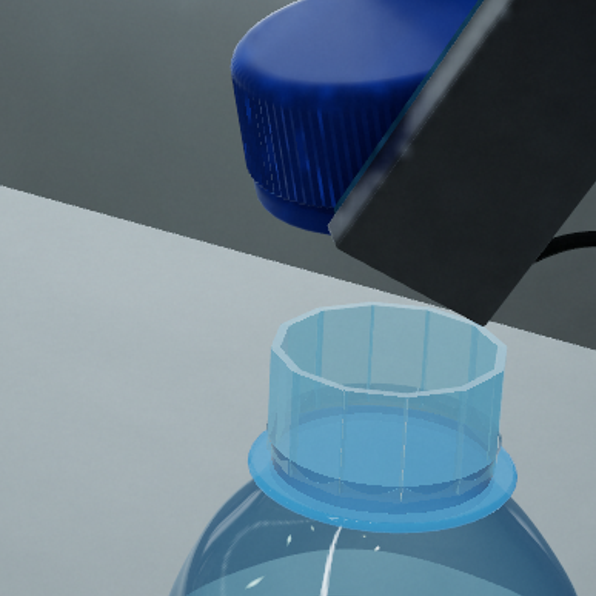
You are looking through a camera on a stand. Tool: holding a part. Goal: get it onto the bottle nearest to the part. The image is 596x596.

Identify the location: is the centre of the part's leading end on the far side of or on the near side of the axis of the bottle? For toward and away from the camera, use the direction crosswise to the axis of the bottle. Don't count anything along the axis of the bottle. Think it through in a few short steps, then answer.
Lower end at [405, 168], bottle at [389, 346]
Gap along the axis ≈ 36.4 mm
Pushed straight on, it lands at [390, 414]
Its miss has a component of 66.9 px to the near side
Scale that way ≈ 2.82 px/mm
Offset = 66.9 / 2.82 = 23.7 mm
Final answer: Near side

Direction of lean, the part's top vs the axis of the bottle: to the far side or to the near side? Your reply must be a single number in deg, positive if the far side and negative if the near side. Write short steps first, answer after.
If it were straight, the part would be seen about 72° from end-on
It's seen about 65° from end-on
Its top leans 72 - 65 = 7° to the near side, so its lower end points to the far side
Final answer: -7

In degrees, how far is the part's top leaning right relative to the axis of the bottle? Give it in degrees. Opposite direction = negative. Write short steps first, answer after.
Lower end at [405, 168]
20 mm back along its center line: [384, 29]
If it were straight, that would be at [414, 22]
The difference has a component of 29.7 px left
At about 7.77 px/mm, that's 29.7 / 7.77 = 3.8 mm
Its top leans asin(3.8 / 20) = 11° that way, so its lower end points right
Final answer: -11
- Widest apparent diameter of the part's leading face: 306 px
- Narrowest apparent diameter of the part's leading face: 128 px
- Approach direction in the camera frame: [-0.01, 0.93, 0.36]
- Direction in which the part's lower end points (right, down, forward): [0.20, 0.88, 0.44]
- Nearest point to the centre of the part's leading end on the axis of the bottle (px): [403, 117]
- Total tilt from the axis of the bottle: 13°
